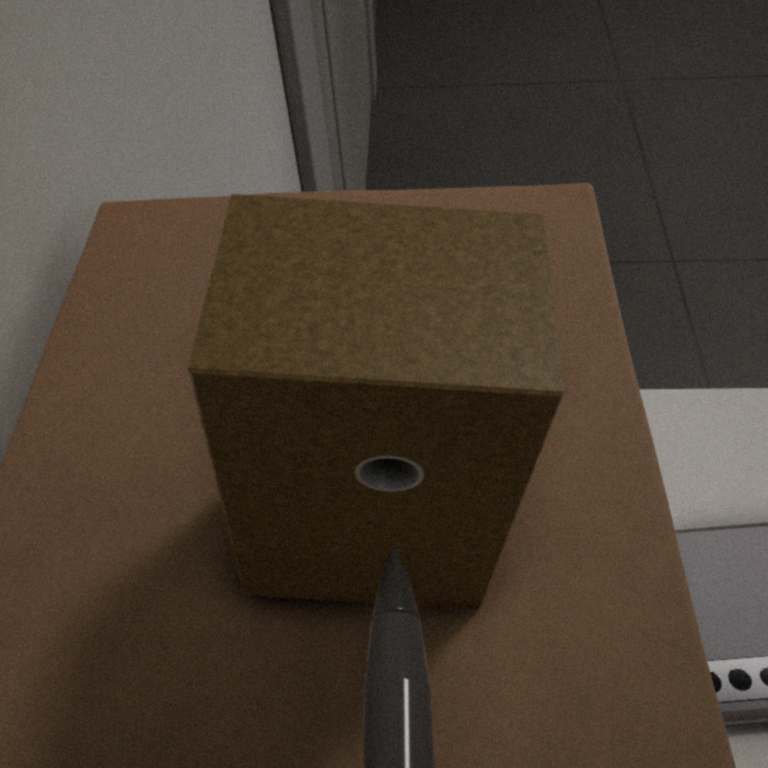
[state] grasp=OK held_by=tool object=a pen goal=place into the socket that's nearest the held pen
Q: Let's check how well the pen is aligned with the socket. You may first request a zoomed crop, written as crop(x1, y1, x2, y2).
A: crop(160, 360, 560, 760)
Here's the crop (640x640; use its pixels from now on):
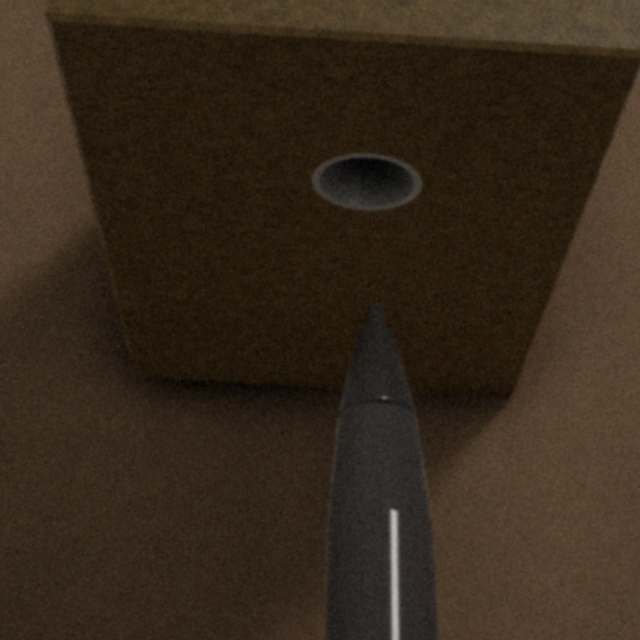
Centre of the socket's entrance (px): (366, 182)
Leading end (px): (374, 302)
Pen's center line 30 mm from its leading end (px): (382, 629)
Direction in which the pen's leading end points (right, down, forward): [-0.01, -0.74, 0.67]
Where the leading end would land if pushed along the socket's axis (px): (380, 161)
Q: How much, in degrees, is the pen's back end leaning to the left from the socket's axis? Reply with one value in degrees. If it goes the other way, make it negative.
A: -3
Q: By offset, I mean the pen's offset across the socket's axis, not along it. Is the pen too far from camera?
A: No
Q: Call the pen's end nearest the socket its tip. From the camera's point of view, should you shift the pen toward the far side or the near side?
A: The far side
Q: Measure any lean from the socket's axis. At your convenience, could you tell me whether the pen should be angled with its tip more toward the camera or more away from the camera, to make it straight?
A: Toward
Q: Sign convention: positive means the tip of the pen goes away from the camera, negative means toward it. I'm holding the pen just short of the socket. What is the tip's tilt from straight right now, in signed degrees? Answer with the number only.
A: 5
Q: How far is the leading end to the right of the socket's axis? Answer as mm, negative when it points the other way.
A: 1.3
